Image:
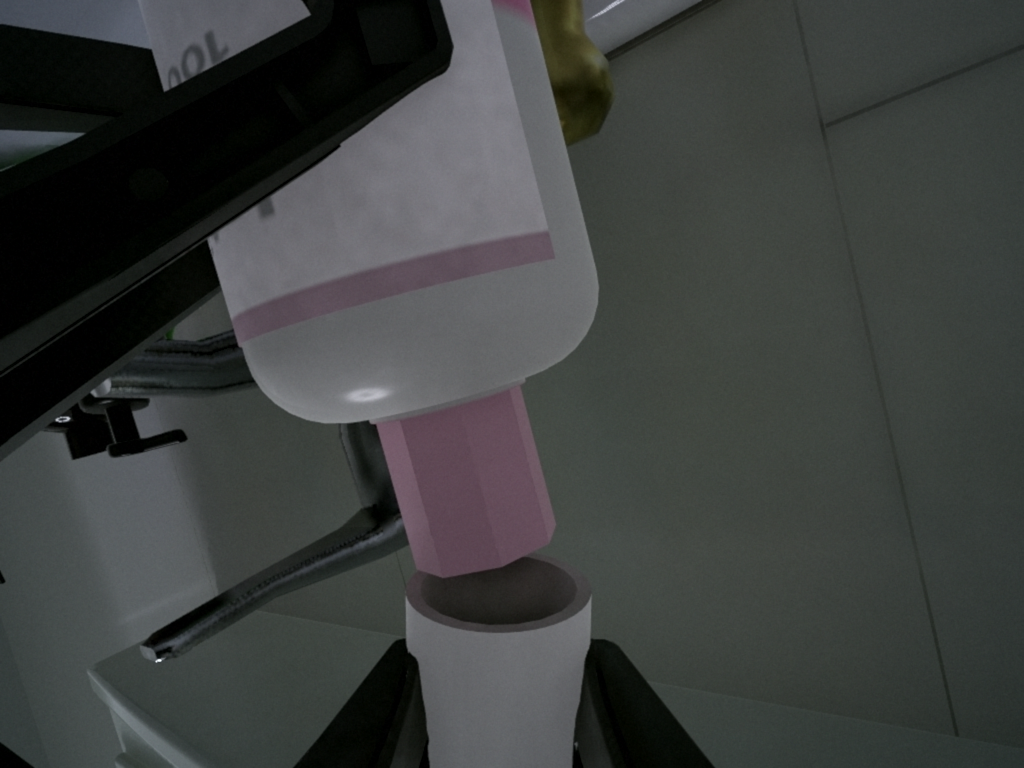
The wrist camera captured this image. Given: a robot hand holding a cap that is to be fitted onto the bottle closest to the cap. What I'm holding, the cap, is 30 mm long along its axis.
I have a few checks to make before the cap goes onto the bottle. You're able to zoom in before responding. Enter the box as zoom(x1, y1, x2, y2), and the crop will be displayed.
zoom(350, 378, 740, 768)
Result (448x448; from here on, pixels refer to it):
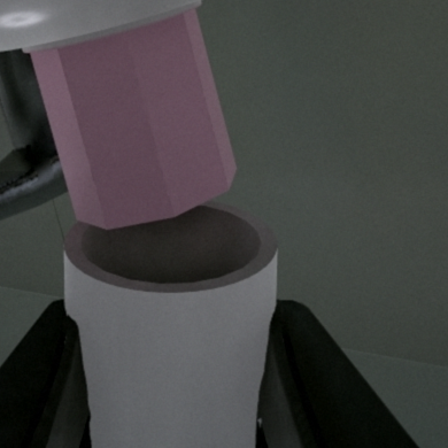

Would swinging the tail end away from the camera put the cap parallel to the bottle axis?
No

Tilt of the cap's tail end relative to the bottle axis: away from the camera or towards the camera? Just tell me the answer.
Away

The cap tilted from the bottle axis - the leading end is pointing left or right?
Right

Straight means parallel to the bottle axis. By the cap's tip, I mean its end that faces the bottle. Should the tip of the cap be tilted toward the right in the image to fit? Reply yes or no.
no
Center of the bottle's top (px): [158, 193]
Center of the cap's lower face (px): [170, 239]
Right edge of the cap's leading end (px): [274, 233]
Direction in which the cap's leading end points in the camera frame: [0.01, -0.99, -0.17]
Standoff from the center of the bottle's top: 5.2 mm
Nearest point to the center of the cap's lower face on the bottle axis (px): [170, 238]
